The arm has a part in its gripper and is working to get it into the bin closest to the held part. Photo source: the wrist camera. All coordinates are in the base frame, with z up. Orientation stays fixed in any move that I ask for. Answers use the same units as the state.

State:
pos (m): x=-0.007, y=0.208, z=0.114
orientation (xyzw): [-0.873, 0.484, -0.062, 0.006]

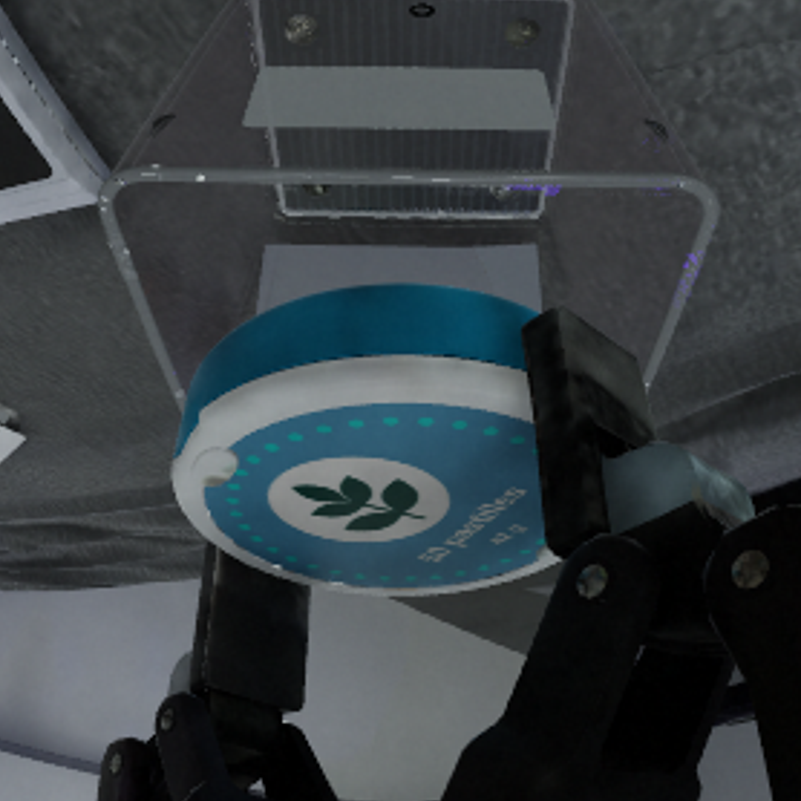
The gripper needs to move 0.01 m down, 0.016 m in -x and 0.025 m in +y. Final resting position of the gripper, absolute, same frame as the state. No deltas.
x=-0.023, y=0.233, z=0.104
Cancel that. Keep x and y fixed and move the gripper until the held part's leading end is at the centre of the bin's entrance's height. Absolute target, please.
x=-0.007, y=0.208, z=0.102
